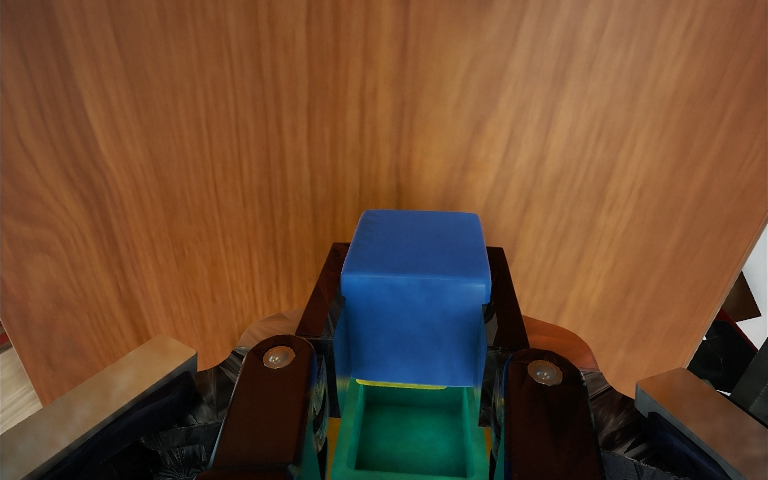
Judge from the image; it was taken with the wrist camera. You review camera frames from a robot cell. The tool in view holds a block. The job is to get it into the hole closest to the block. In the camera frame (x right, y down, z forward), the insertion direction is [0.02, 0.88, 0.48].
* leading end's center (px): (414, 339)
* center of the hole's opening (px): (411, 417)
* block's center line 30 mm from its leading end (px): (416, 239)
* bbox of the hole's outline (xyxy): [345, 370, 475, 478]
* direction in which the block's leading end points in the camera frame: [0.02, 0.87, 0.50]
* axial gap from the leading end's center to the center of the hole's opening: 33.6 mm
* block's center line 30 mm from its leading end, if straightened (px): (416, 238)
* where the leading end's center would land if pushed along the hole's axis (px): (412, 426)
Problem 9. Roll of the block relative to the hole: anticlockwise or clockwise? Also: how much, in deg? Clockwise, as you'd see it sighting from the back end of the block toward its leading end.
clockwise, 1.4°
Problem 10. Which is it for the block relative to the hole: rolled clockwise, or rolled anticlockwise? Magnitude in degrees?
clockwise, 1.4°
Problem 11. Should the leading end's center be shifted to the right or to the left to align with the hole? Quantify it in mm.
left, 0.3 mm
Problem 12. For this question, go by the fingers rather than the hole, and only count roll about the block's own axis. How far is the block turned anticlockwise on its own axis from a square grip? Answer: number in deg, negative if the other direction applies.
-0.7
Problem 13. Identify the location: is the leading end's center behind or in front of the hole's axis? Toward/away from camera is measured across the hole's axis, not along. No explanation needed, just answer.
in front
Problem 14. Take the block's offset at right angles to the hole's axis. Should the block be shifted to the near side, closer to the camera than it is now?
No
